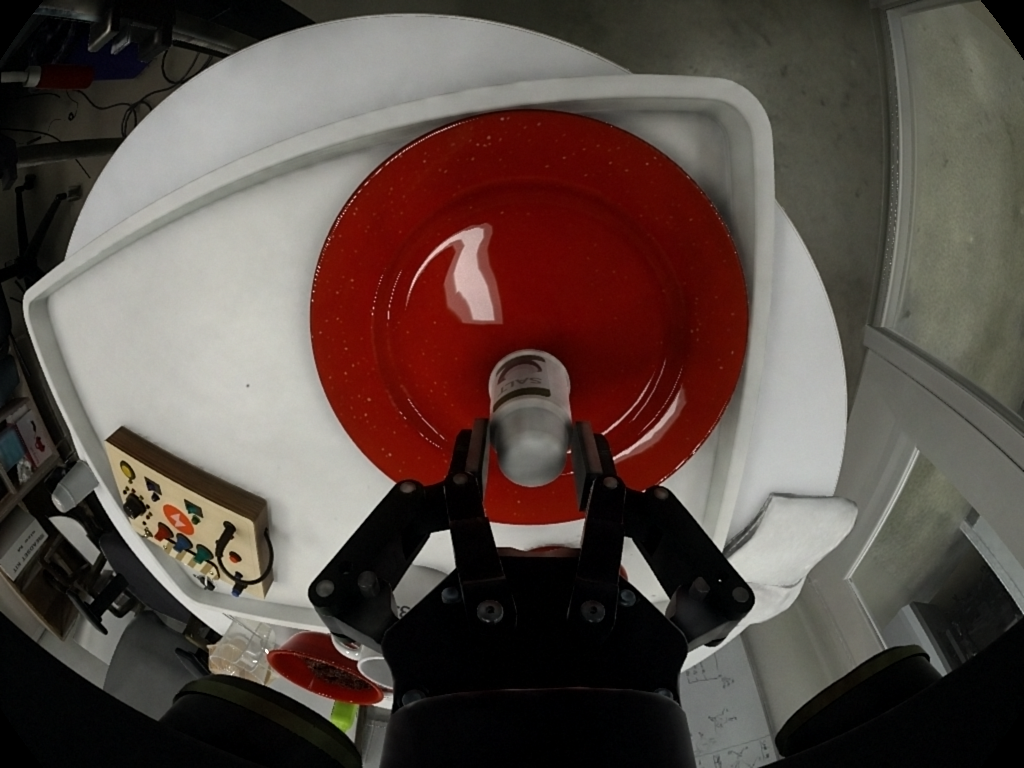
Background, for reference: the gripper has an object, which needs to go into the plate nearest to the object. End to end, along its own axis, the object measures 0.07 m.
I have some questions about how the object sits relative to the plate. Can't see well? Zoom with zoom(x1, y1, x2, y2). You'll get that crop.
zoom(130, 100, 740, 710)
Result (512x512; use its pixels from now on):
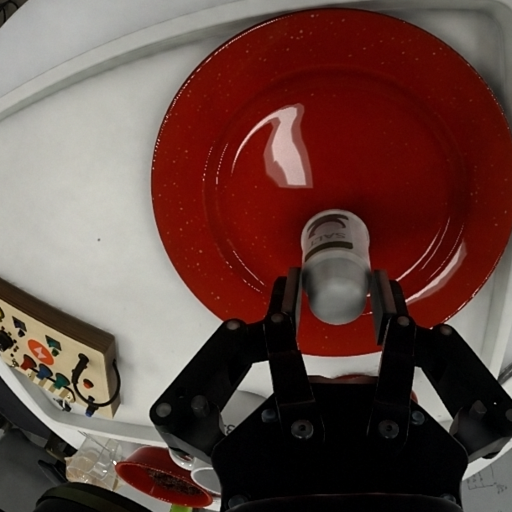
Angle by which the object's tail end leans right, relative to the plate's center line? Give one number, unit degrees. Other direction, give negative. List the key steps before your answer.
Leading end at (335, 240)
50 mm back along its center line: (337, 283)
If it were straight, that would be at (336, 283)
The difference has a component of 1.0 px right
At about 1.86 px/mm, that's 1.0 / 1.86 = 0.5 mm
Its tail end leans asin(0.5 / 50) = 1° that way, so its leading end points left
So: +1
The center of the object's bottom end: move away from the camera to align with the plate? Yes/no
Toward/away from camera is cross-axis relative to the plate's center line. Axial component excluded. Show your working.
Leading end at (335, 240), plate at (334, 204)
Gap along the axis ≈ 9.8 mm
Pushed straight in, it lands at (335, 233)
Its miss has a component of 29.0 px away from the camera
Scale that way ≈ 1.36 px/mm
Offset = 29.0 / 1.36 = 21.3 mm
So: no
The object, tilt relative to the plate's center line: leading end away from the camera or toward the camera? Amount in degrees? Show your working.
If it were straight, the object would be seen about 27° from end-on
It's seen about 27° from end-on
Its tail end leans 27 - 27 = 0°
So: 0°
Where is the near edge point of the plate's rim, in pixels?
(329, 46)
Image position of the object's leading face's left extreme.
(301, 241)
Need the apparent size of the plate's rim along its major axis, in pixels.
294 px
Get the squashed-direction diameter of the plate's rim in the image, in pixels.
272 px
